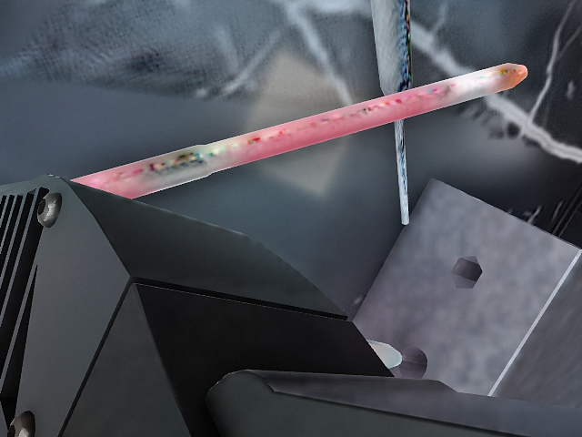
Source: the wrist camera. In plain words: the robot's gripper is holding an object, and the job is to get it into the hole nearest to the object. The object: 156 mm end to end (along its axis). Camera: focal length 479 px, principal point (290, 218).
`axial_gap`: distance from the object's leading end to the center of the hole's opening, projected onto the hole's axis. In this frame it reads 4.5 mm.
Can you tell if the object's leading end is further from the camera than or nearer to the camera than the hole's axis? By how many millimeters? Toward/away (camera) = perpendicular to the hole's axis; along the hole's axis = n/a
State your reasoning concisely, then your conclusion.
Leading end at (396, 358), hole at (412, 363)
Gap along the axis ≈ 4.5 mm
Pushed straight in, it lands at (407, 360)
Its miss has a component of 6.0 px further from the camera
Scale that way ≈ 2.55 px/mm
Offset = 6.0 / 2.55 = 2.4 mm
Final answer: further, 2.4 mm
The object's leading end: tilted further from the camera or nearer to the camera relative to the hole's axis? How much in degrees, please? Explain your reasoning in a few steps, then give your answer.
If it were straight, the object would be seen about 43° from end-on
It's seen about 41° from end-on
Its back end leans 43 - 41 = 2° nearer to the camera, so its leading end points further from the camera
Final answer: further, 2°
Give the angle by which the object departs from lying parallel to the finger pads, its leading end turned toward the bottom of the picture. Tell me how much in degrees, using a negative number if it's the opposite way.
0
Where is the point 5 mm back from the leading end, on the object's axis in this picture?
(385, 356)
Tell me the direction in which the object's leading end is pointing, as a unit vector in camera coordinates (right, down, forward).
[0.78, 0.29, 0.55]
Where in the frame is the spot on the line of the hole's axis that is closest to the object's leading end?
(402, 361)
